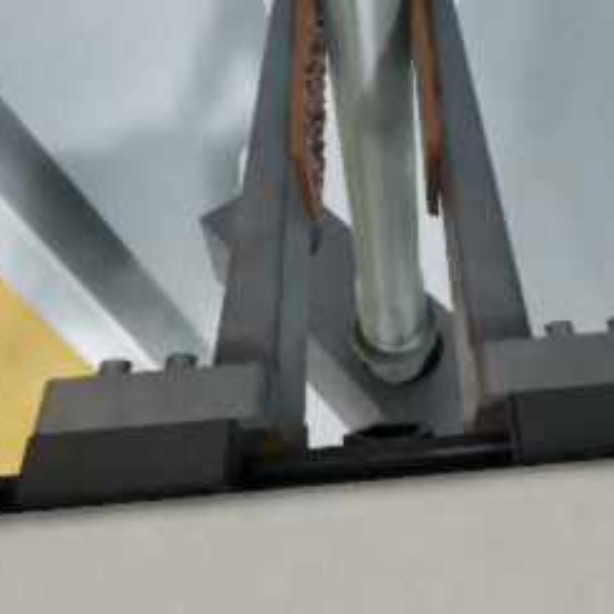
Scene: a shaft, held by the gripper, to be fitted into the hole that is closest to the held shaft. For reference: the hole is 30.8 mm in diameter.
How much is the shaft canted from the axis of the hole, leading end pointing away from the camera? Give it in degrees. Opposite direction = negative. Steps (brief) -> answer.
If it were straight, the shaft would be seen about 35° from end-on
It's seen about 27° from end-on
Its tail end leans 35 - 27 = 8° toward the camera, so its leading end points away from the camera
=> +8

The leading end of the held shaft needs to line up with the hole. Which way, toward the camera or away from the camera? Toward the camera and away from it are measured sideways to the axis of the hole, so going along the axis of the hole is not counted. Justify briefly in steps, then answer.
Leading end at (396, 355), hole at (401, 345)
Gap along the axis ≈ 1.8 mm
Pushed straight in, it lands at (396, 358)
Its miss has a component of 12.0 px toward the camera
Scale that way ≈ 2.37 px/mm
Offset = 12.0 / 2.37 = 5.1 mm
=> Away
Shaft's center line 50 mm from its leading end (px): (389, 278)
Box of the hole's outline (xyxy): [360, 311, 443, 383]
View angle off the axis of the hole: 36 degrees
